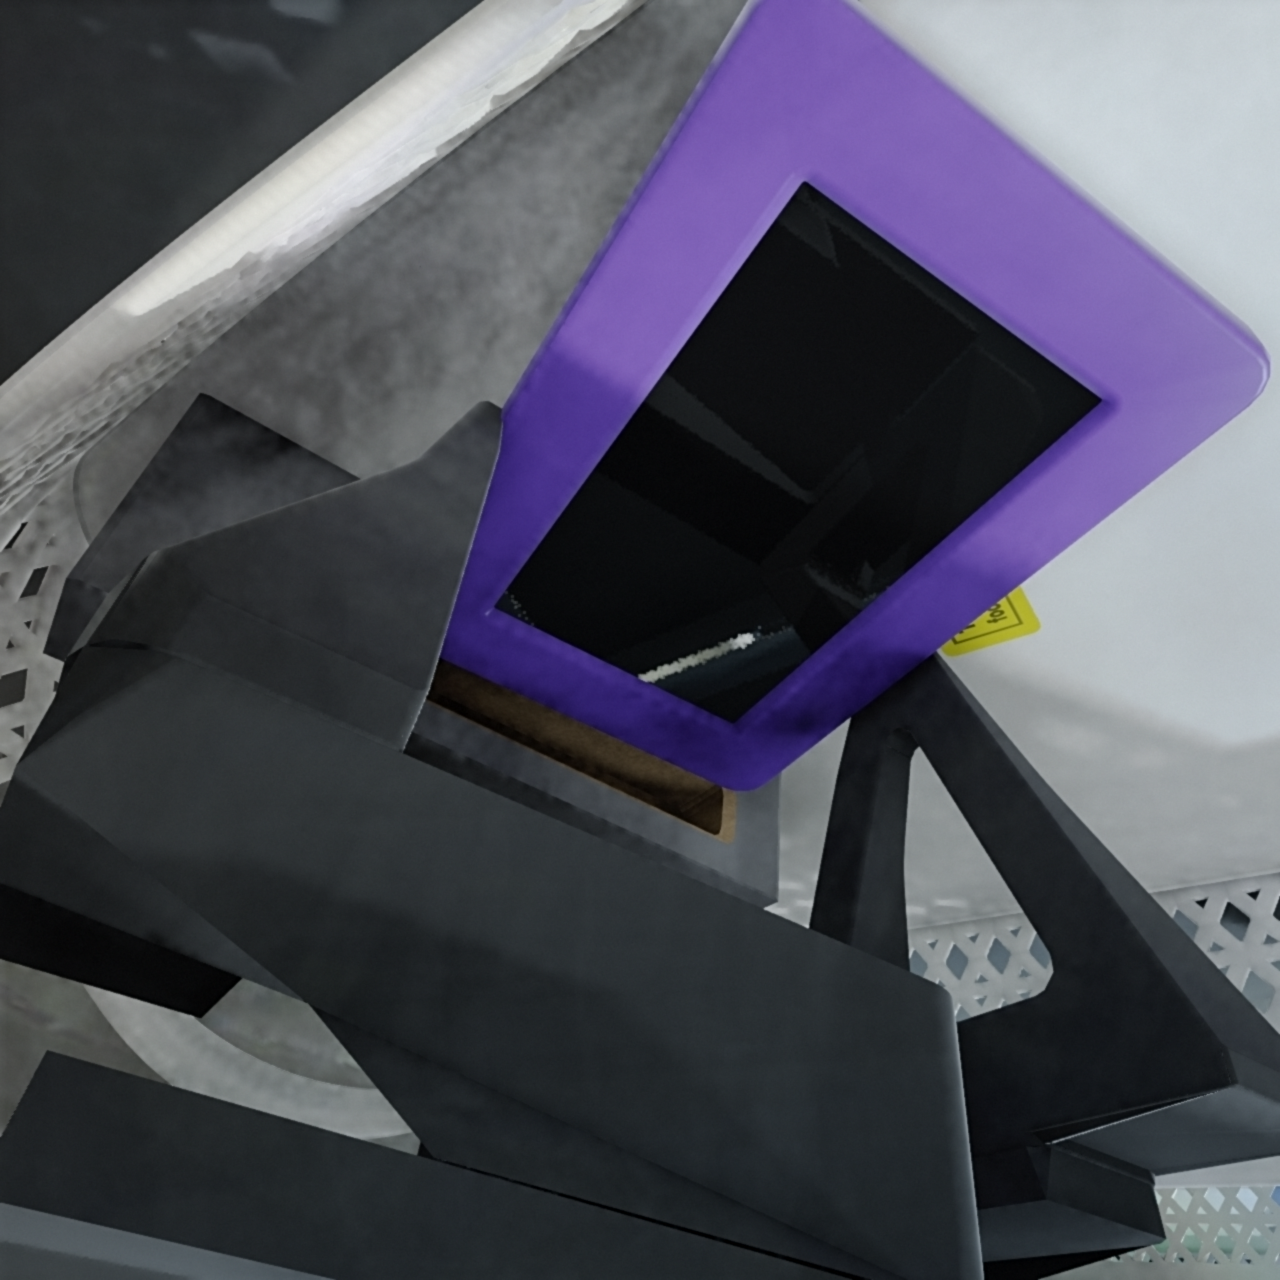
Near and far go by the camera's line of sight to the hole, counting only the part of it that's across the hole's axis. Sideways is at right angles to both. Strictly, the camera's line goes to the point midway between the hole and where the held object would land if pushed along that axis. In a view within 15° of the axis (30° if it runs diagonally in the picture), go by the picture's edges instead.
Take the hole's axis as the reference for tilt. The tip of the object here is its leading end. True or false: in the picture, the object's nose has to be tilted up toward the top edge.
True
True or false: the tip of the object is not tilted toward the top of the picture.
True
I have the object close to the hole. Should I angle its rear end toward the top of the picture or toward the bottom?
Bottom
